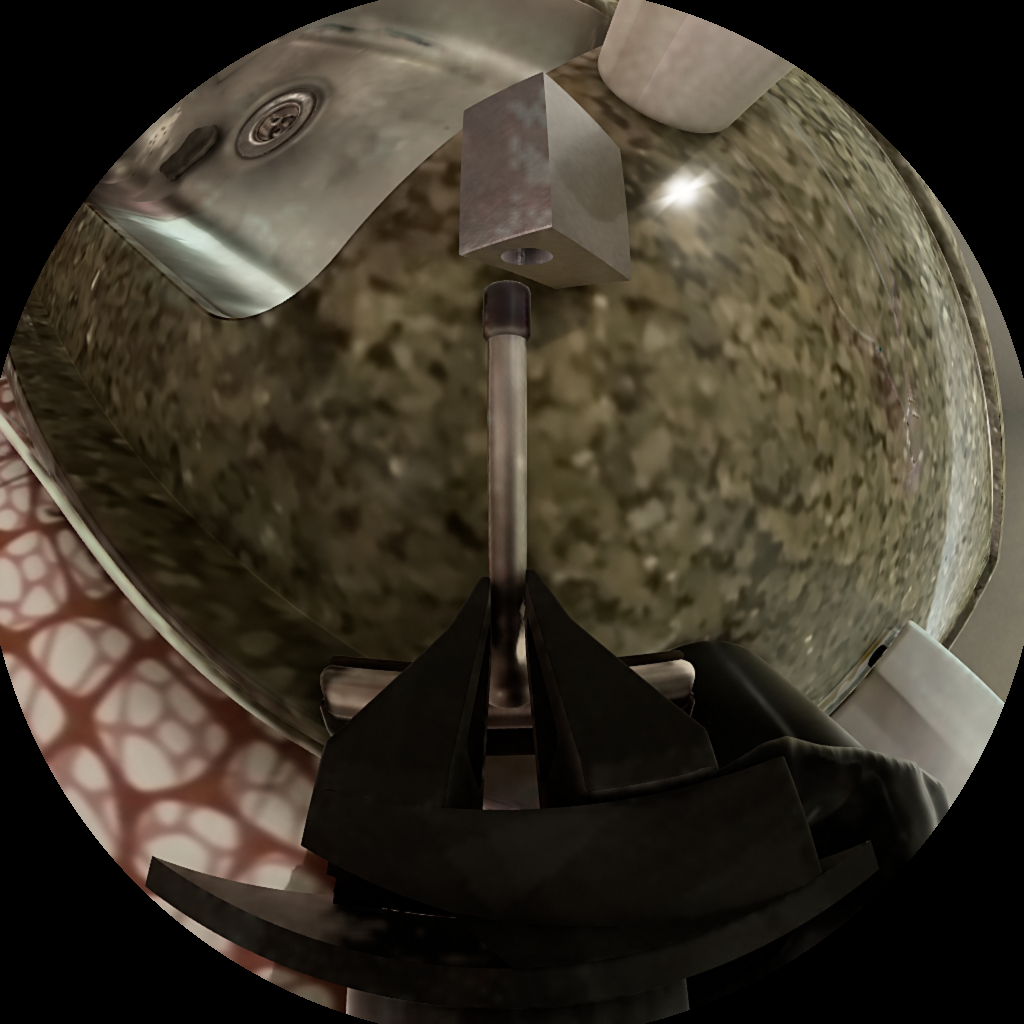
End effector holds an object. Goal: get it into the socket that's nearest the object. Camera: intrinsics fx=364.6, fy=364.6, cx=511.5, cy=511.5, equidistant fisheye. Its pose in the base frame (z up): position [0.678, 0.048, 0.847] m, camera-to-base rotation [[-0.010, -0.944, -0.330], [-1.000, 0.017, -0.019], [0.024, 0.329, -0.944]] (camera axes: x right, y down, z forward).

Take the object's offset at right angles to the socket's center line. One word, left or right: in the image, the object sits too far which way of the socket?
left
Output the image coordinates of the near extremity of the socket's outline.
(527, 247)
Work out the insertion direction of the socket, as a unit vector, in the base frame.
[1.00, 0.00, 0.00]
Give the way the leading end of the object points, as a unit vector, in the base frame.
[0.98, -0.01, -0.20]
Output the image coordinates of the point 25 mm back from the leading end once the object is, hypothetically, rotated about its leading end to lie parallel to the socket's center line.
(507, 368)
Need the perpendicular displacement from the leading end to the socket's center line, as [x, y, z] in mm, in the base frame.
[0.0, -5.8, 5.5]
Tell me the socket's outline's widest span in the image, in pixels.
52
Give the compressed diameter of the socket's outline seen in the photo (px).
17
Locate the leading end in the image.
(506, 289)
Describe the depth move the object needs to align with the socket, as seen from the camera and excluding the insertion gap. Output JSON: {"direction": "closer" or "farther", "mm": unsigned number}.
{"direction": "closer", "mm": 5.3}
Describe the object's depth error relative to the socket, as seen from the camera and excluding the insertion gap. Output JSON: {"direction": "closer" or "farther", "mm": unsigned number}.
{"direction": "farther", "mm": 5.3}
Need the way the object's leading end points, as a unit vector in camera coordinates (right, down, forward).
[0.00, -0.99, -0.13]
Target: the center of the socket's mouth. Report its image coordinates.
(526, 256)
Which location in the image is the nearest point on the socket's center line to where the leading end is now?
(527, 284)
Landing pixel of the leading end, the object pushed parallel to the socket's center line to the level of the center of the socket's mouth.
(506, 262)
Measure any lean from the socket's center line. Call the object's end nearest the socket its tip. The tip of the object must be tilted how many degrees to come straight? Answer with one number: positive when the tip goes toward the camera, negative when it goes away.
+12°
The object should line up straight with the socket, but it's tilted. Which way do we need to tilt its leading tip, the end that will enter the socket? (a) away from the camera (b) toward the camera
b
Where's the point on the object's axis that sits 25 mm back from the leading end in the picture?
(506, 366)
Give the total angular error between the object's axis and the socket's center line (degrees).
12
